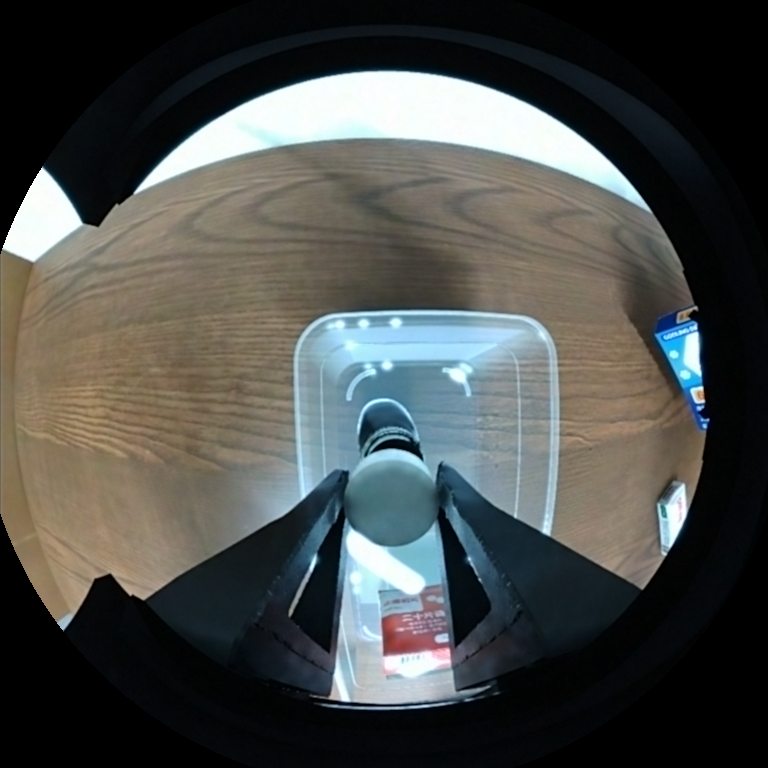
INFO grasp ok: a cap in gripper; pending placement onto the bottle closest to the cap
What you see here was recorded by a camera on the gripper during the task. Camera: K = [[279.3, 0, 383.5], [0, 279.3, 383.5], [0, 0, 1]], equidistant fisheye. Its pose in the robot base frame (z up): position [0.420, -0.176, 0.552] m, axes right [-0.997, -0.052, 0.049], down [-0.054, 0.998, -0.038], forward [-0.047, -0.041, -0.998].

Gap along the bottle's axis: 20.6 mm

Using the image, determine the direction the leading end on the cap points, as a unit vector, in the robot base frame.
[-0.08, 0.01, -1.00]

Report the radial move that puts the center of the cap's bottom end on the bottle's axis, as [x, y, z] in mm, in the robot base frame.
[-3.0, -3.2, 0.0]

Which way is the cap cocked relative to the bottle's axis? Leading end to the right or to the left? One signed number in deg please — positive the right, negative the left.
+4
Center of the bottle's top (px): [395, 467]
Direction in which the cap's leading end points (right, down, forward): [0.03, 0.05, 1.00]

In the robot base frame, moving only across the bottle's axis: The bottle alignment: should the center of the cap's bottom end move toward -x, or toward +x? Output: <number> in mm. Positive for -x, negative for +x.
+3.0
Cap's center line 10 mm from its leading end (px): [391, 500]

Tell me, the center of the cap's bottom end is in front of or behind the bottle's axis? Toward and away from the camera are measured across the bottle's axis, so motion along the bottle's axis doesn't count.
Behind

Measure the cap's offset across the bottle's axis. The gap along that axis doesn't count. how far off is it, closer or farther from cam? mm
farther, 2.1 mm
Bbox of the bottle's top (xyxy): [366, 438, 424, 494]

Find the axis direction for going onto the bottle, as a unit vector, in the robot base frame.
[0.00, 0.00, -1.00]
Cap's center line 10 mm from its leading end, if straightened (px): [394, 501]
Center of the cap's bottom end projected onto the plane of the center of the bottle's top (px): [387, 474]
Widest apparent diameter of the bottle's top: 59 px
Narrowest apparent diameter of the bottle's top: 55 px
